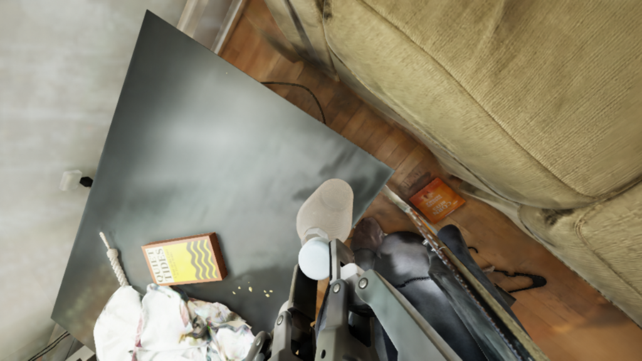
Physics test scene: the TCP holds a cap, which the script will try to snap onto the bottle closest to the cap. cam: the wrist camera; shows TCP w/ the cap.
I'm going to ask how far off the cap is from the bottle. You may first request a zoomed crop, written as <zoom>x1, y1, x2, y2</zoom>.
<zoom>260, 190, 360, 290</zoom>
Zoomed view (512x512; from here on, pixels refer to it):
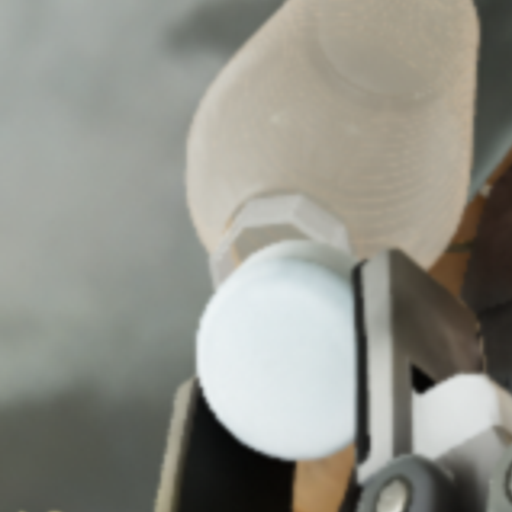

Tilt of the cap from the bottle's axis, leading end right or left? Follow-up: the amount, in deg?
right, 4°

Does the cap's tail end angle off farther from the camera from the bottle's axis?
no

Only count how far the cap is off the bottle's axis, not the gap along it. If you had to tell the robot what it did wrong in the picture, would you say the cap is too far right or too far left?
I'd say it's too far right.

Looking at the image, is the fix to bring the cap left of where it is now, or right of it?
The fix is to bring it left.
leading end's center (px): (306, 332)
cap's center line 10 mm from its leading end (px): (294, 354)
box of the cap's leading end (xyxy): [216, 238, 400, 427]
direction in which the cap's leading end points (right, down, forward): [0.18, 0.04, 0.98]
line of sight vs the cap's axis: 21°
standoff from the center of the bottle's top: 10.9 mm
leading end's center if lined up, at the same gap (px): (263, 312)
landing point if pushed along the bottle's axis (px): (318, 298)
